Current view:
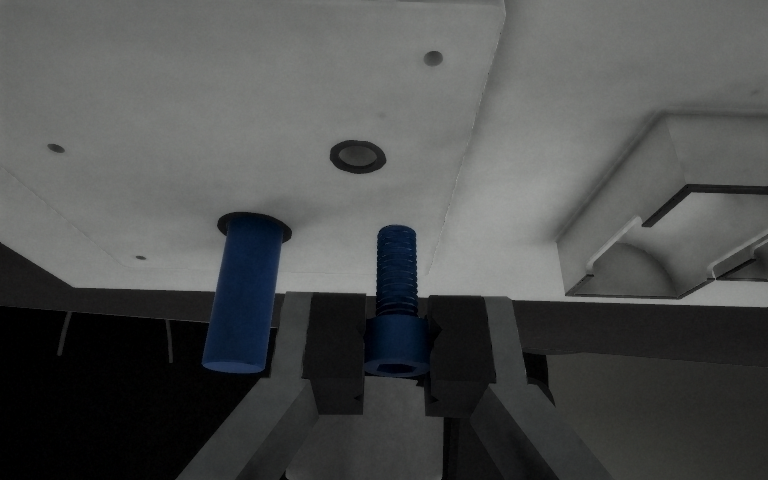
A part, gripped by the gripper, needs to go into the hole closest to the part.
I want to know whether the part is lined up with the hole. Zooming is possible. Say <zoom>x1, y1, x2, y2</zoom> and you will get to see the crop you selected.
<zoom>200, 40, 550, 390</zoom>
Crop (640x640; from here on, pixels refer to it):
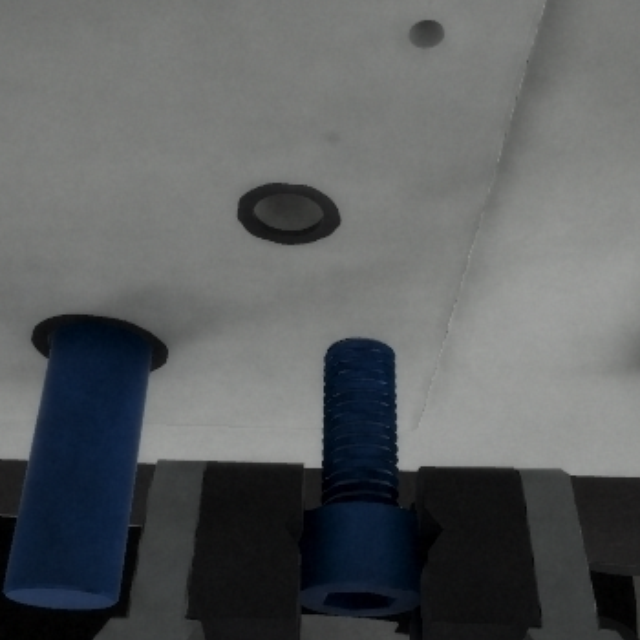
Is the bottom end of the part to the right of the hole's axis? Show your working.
Leading end at (359,354), hole at (288,215)
Gap along the axis ≈ 19.2 mm
Pushed straight in, it lands at (361,218)
Its miss has a component of 72.6 px to the right
Scale that way ≈ 7.97 px/mm
Offset = 72.6 / 7.97 = 9.1 mm
=> yes
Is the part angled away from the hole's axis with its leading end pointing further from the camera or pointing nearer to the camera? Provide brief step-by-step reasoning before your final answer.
If it were straight, the part would be seen about 63° from end-on
It's seen about 59° from end-on
Its rear end leans 63 - 59 = 4° nearer to the camera, so its leading end points further from the camera
=> further
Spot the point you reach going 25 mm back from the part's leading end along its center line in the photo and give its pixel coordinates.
(358,567)
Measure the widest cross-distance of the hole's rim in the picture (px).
71 px
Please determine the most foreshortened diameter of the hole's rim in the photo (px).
42 px
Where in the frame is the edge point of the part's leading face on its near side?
(362,334)
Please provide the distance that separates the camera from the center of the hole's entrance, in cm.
10.7 cm
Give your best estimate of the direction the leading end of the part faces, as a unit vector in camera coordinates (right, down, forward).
[0.02, -0.86, 0.51]
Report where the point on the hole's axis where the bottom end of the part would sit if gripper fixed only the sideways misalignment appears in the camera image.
(280,351)
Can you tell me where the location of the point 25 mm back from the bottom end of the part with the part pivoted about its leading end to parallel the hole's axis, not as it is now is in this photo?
(358,571)
